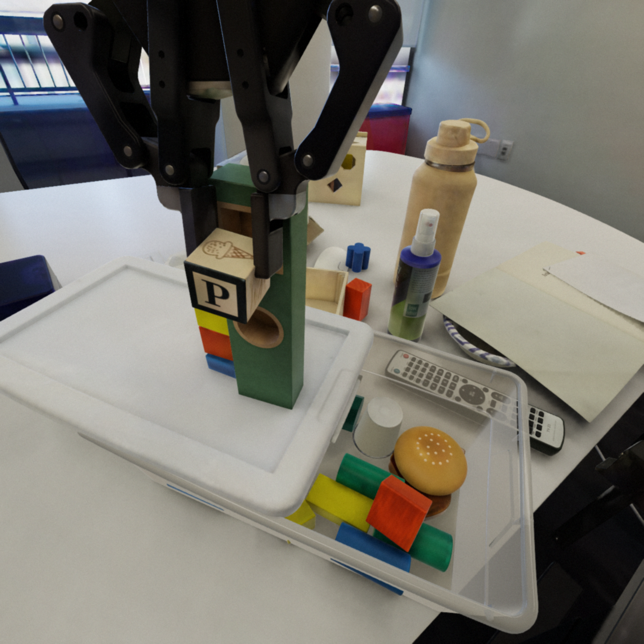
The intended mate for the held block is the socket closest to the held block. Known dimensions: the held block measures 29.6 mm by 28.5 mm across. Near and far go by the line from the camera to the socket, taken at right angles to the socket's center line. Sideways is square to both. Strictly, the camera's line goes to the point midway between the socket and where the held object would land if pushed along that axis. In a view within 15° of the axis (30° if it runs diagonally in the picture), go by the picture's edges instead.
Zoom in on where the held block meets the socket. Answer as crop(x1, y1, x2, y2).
crop(170, 190, 310, 330)
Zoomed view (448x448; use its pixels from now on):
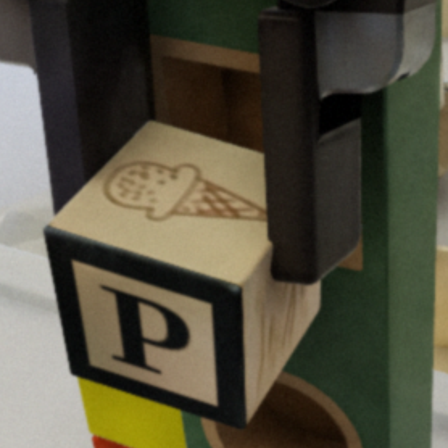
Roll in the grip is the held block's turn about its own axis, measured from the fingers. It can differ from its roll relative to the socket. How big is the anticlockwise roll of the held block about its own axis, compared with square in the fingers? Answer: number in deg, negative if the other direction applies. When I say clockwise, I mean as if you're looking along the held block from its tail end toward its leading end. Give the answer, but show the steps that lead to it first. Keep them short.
Across its leading end, its midline runs from (156, 192) to (323, 243)
Square in the fingers, that would run from (159, 205) to (322, 230)
So it's rolled about 10° clockwise
=> -10
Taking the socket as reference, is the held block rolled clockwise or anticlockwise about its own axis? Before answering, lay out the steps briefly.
Across its leading end, its midline runs from (156, 192) to (323, 243)
Matched to the socket, that would run from (158, 201) to (323, 234)
So it's rolled about 7° clockwise
=> Clockwise
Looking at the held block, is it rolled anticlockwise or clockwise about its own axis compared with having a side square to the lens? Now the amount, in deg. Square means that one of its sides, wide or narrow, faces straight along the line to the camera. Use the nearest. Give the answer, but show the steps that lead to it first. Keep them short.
Across its leading end, its midline runs from (156, 192) to (323, 243)
Square to the camera, that would run from (164, 157) to (311, 275)
So it's rolled about 30° anticlockwise
=> 30 deg anticlockwise
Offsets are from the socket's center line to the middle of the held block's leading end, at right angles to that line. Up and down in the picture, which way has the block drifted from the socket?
Down
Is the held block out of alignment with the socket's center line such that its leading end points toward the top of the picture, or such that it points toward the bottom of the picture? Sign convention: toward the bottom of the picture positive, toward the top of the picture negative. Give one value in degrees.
-4
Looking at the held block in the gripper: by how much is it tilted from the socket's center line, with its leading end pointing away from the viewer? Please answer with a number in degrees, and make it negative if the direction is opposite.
-3
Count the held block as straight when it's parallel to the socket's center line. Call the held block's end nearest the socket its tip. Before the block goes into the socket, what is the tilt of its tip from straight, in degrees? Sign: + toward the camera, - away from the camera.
+3°
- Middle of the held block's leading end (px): (239, 217)
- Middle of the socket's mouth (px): (255, 157)
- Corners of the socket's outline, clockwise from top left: (160, 54), (338, 87), (344, 252), (183, 217)
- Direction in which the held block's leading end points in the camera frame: [0.29, -0.67, 0.68]
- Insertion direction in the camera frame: [0.30, -0.61, 0.74]
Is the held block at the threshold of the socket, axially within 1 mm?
No
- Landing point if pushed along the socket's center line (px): (274, 181)
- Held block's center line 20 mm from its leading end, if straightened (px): (178, 280)
